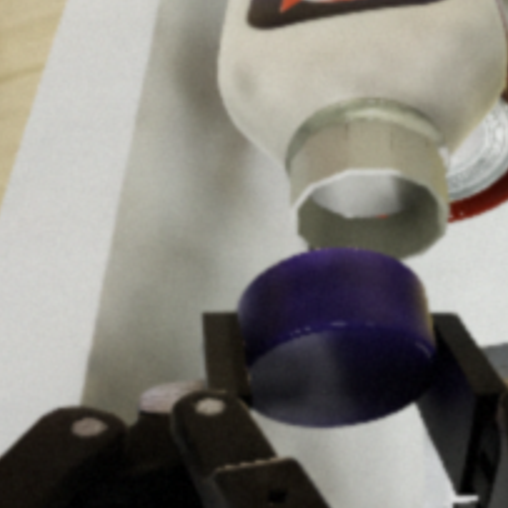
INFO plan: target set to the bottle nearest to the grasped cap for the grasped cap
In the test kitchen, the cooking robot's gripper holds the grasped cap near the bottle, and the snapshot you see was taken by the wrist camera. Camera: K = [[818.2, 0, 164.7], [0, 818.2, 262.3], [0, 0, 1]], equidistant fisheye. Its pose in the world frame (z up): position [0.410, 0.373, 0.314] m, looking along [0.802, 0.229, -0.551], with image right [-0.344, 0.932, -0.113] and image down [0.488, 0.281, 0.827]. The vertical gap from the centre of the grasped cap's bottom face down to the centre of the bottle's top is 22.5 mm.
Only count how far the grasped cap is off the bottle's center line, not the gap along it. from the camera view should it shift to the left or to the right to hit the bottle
to the right
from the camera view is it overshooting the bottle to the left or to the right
to the left
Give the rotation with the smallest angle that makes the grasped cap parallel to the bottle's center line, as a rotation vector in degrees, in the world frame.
[3, 6, 0]
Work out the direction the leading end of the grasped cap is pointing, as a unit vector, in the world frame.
[0.11, -0.06, -0.99]
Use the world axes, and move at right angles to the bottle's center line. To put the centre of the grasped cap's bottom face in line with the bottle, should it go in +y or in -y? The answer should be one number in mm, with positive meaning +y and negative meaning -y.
7.6
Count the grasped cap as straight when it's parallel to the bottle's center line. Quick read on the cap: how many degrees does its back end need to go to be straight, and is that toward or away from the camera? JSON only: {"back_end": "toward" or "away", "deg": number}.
{"back_end": "away", "deg": 3}
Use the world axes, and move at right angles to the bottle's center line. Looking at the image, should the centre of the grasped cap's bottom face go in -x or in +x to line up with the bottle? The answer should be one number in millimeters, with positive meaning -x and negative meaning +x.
4.6
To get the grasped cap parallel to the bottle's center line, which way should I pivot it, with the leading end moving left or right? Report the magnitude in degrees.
Right, 6°
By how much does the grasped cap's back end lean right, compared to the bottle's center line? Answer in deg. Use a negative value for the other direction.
6
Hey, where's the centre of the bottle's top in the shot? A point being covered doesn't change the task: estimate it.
(369, 222)
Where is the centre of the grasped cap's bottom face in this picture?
(330, 309)
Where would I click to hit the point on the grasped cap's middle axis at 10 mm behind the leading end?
(334, 350)
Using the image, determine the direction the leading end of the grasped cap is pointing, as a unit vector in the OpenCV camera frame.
[0.02, -0.79, 0.62]
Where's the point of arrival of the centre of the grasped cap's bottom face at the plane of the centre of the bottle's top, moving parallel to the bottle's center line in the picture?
(330, 222)
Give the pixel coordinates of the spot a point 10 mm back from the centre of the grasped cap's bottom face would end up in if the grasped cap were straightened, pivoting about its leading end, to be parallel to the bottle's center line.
(329, 352)
